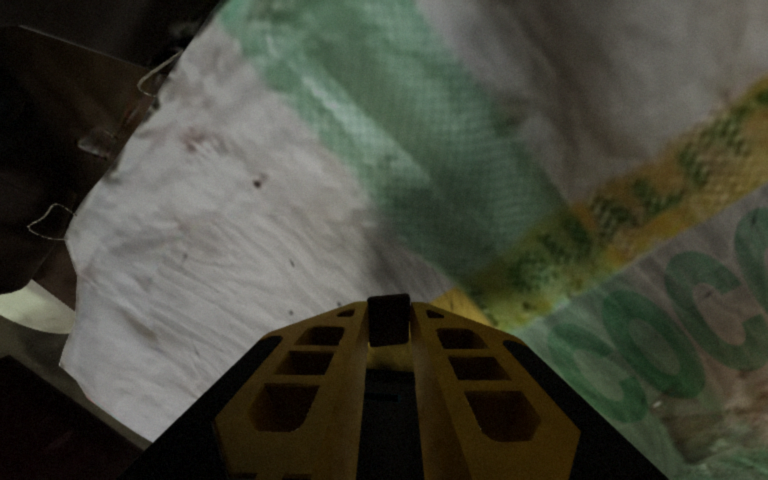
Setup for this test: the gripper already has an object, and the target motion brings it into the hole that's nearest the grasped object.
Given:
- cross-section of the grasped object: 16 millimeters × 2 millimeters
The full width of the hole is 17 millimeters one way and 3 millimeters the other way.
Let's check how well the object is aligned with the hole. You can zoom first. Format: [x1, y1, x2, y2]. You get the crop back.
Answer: [300, 270, 480, 450]
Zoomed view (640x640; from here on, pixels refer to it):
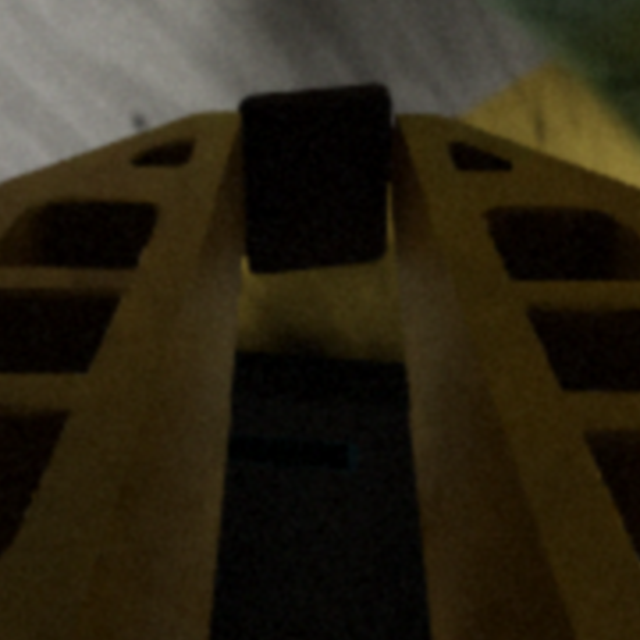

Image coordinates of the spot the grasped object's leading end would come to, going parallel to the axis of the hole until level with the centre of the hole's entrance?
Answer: [315, 416]

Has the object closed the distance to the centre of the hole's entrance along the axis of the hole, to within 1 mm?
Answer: No

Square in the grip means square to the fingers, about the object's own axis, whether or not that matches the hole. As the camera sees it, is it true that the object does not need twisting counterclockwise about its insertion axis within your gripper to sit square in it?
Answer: Yes

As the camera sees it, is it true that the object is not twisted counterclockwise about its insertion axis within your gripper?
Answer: No

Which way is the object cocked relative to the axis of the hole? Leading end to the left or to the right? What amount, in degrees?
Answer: 0 degrees

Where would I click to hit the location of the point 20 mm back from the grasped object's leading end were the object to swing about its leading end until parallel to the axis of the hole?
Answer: [317, 137]

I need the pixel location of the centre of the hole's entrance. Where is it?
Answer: [281, 452]

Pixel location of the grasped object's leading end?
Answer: [316, 262]

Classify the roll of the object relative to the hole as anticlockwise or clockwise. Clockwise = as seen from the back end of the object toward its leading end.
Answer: Anticlockwise

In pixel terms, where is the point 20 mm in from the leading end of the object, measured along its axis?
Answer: [316, 124]

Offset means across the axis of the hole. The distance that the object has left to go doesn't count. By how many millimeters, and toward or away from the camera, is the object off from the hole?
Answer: 4.4 mm away from the camera.

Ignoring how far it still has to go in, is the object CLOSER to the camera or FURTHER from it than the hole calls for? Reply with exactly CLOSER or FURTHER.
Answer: FURTHER

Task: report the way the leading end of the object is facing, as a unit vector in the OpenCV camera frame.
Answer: [0.01, 0.91, 0.42]

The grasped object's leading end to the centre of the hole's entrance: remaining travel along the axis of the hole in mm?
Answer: 31.6 mm

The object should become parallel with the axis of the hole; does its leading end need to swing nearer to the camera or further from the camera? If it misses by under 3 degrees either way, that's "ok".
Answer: Further
